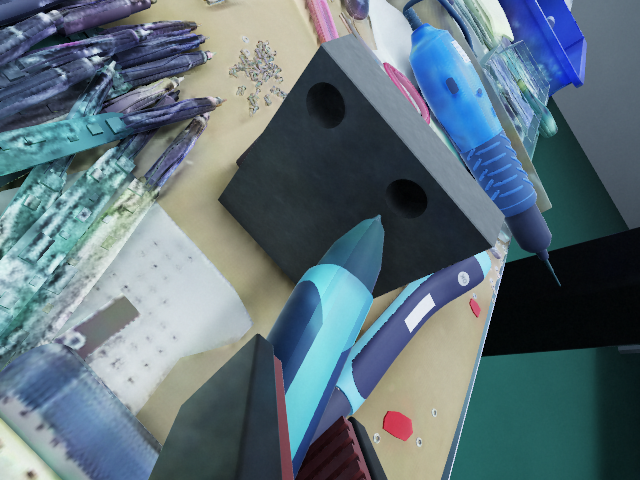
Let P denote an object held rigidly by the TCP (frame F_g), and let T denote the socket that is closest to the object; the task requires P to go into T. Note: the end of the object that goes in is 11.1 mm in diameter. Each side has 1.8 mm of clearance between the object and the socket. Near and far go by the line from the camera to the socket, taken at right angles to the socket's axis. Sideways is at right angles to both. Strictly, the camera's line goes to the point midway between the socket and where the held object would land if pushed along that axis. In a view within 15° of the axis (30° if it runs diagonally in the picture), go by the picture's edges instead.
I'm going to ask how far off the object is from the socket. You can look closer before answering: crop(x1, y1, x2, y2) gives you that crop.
crop(300, 160, 450, 310)
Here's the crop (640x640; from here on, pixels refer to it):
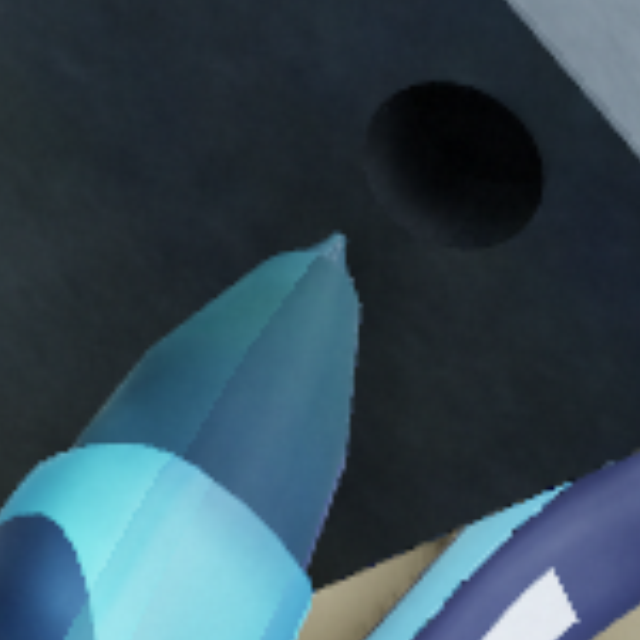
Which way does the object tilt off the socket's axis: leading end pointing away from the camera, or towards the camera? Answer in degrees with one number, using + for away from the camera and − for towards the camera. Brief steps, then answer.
If it were straight, the object would be seen about 39° from end-on
It's seen about 47° from end-on
Its back end leans 47 - 39 = 8° away from the camera, so its leading end points towards the camera
Answer: -8
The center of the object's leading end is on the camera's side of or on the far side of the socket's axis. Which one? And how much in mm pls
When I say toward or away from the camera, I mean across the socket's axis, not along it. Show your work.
Leading end at [339, 239], socket at [450, 168]
Gap along the axis ≈ 7.3 mm
Pushed straight in, it lands at [375, 195]
Its miss has a component of 66.4 px away from the camera
Scale that way ≈ 10.39 px/mm
Offset = 66.4 / 10.39 = 6.4 mm
Answer: far side, 6.4 mm
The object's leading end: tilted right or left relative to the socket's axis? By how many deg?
left, 6°
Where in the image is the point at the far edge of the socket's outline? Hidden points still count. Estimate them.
[401, 227]
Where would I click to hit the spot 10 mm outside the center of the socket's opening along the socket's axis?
[401, 231]
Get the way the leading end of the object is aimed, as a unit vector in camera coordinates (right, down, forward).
[0.47, -0.67, 0.57]
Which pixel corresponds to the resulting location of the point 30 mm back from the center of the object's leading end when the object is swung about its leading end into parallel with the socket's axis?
[151, 466]
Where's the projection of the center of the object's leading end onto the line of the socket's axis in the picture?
[415, 213]
